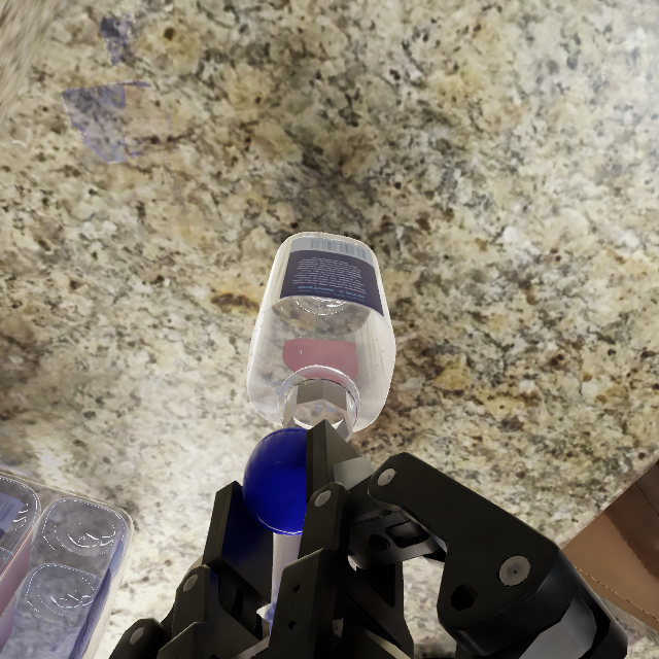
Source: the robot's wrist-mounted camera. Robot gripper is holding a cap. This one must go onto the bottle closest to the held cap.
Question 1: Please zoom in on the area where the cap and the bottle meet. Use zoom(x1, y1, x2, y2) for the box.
zoom(230, 320, 420, 510)
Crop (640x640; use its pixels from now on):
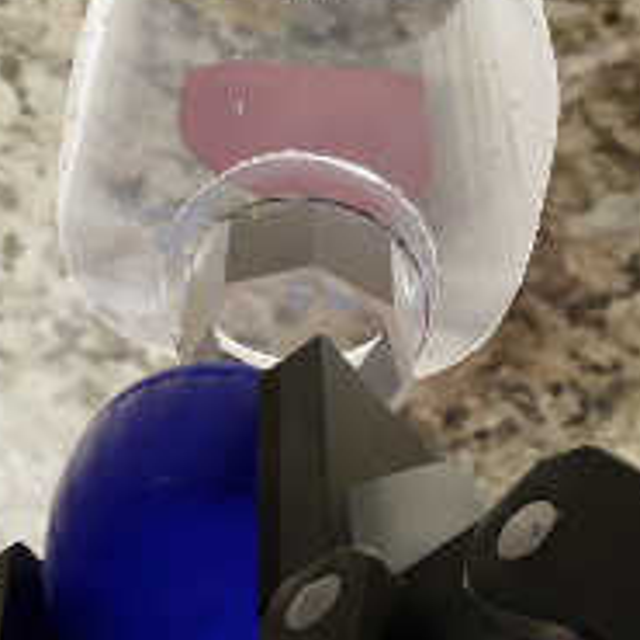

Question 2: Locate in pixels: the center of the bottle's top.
(296, 370)

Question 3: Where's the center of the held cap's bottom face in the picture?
(221, 497)

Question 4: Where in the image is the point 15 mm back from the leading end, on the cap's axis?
(206, 575)

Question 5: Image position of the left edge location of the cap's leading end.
(67, 484)

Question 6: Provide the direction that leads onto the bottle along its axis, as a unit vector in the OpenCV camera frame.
[0.00, -0.38, 0.92]

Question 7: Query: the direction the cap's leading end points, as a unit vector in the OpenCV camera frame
[0.05, -0.27, 0.96]

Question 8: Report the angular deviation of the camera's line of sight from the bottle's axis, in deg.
31

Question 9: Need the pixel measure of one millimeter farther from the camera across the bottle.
7.8

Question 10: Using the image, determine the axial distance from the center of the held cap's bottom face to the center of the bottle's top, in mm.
25.1

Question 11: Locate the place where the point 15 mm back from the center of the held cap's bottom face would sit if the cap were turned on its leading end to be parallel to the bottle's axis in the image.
(213, 591)

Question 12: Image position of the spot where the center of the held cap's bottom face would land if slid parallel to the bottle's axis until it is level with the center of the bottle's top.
(233, 365)

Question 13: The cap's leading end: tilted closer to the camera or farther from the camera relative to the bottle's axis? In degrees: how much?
6 deg farther

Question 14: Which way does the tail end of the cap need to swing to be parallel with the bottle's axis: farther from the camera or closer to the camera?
farther

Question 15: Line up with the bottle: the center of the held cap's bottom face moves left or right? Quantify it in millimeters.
7.1 mm right

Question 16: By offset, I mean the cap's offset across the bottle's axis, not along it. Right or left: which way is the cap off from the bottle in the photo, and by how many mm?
Left, 7.1 mm

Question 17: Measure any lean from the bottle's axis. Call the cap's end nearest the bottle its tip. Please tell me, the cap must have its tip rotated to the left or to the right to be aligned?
To the left.

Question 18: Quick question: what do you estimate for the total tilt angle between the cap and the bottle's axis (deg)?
7
